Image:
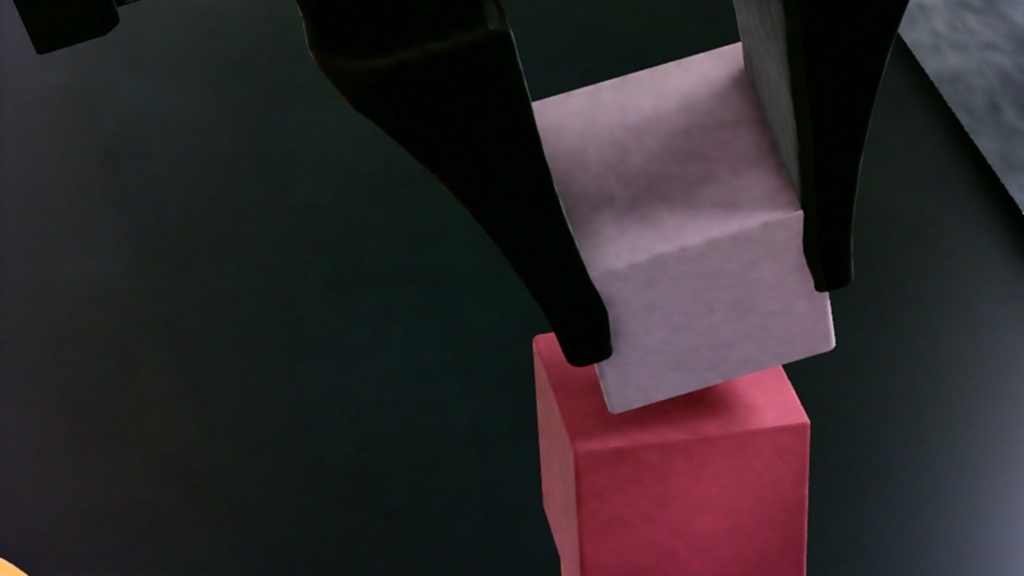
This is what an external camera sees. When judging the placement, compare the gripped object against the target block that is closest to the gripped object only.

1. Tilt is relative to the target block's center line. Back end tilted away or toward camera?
toward
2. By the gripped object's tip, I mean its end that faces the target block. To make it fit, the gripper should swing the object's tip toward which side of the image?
Left
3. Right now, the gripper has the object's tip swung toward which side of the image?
Right
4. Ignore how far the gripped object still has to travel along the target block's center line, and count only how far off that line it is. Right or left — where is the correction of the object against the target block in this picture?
Left
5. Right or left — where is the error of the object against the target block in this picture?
Right
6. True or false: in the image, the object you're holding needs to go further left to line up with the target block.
True
